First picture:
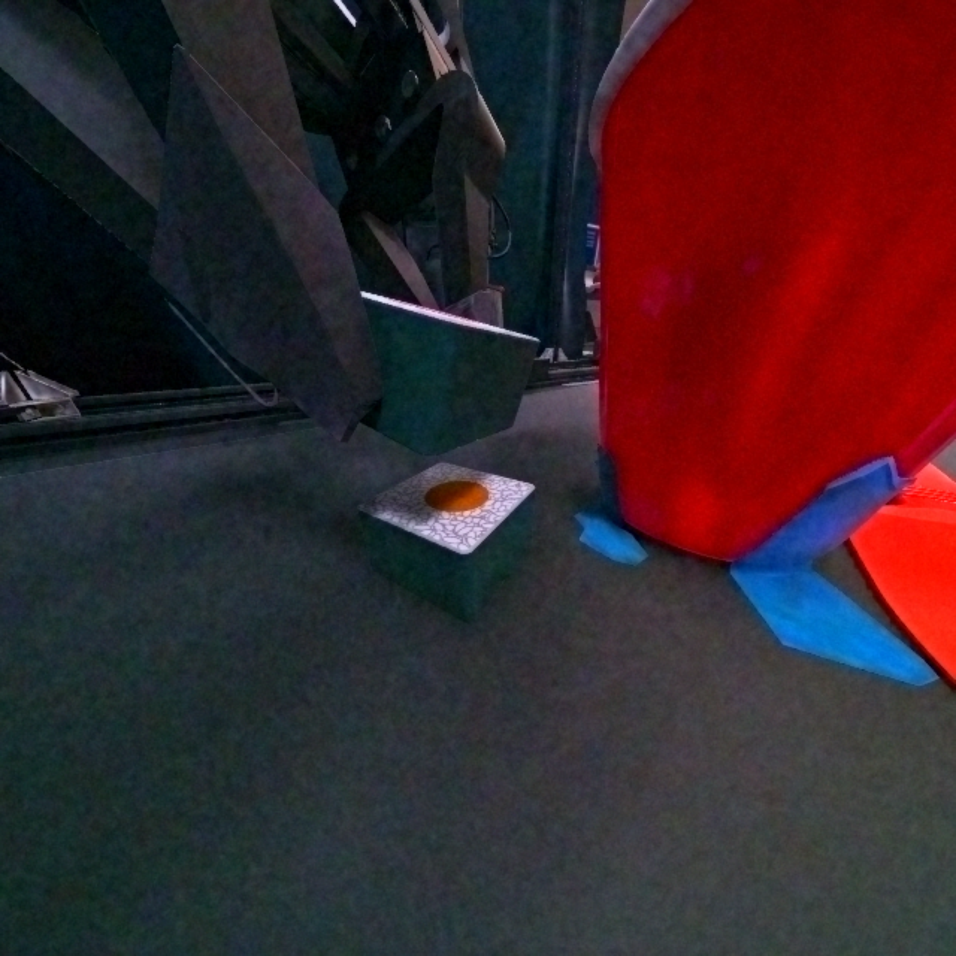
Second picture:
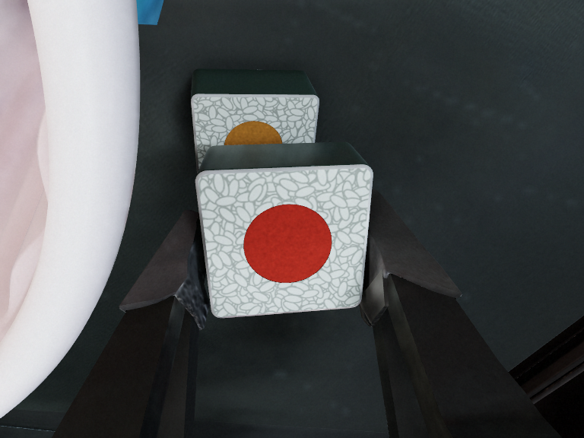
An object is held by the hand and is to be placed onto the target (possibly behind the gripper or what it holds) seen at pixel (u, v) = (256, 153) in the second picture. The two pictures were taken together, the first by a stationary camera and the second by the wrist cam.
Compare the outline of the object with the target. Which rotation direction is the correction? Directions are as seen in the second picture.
Clockwise
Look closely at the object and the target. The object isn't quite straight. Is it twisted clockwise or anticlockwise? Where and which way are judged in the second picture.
anticlockwise
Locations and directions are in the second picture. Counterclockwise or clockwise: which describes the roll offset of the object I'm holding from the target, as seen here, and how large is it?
Counterclockwise, 3.0°.
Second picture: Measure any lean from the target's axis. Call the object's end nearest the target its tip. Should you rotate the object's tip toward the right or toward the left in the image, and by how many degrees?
Toward the left, 3.0°
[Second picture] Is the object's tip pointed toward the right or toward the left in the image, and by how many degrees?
Toward the right, 3.0°
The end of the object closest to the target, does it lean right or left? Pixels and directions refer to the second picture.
It leans right.
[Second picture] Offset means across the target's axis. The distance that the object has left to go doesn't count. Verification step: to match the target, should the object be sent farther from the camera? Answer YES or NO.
NO
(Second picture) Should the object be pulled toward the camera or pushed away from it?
pulled
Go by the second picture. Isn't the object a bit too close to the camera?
No
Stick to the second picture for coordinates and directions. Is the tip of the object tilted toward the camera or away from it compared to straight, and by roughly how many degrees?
Away from the camera, 15.9°
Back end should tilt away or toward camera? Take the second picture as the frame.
away
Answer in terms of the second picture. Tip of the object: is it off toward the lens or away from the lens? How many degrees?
Away from the lens, 15.9°
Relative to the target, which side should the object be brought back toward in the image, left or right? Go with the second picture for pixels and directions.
Left
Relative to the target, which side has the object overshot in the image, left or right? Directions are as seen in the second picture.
Right
